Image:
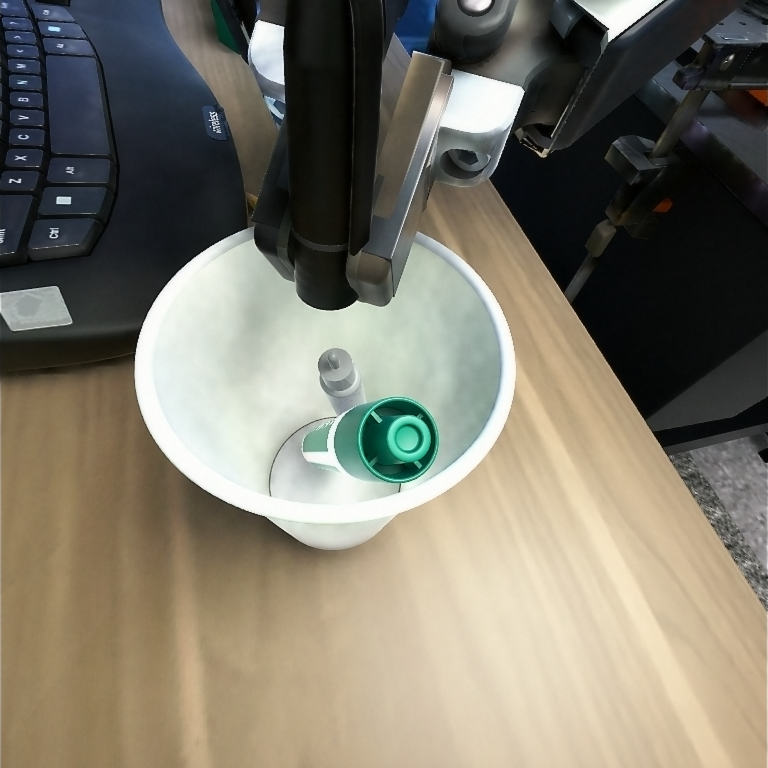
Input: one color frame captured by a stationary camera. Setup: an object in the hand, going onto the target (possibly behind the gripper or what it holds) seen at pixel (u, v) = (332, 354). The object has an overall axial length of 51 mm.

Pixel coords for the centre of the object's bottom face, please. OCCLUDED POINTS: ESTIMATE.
(328, 286)
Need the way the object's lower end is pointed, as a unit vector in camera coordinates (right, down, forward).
[-0.11, 0.56, 0.82]
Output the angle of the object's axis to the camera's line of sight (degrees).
46 deg
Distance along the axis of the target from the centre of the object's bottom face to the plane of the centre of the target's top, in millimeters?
26 mm
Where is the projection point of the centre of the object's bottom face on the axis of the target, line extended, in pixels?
(332, 275)
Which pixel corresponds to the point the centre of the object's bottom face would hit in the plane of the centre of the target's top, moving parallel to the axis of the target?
(329, 365)
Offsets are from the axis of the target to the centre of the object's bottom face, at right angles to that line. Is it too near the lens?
Yes
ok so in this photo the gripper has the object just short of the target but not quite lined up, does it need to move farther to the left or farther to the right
farther to the right
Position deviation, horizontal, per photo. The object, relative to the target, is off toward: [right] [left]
Left
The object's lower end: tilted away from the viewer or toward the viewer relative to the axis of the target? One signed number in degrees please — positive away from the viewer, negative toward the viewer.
-3
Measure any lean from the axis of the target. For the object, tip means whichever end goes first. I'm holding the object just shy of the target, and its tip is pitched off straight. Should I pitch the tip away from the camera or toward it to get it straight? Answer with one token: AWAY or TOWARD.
AWAY
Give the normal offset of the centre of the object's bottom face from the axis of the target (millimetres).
3 mm
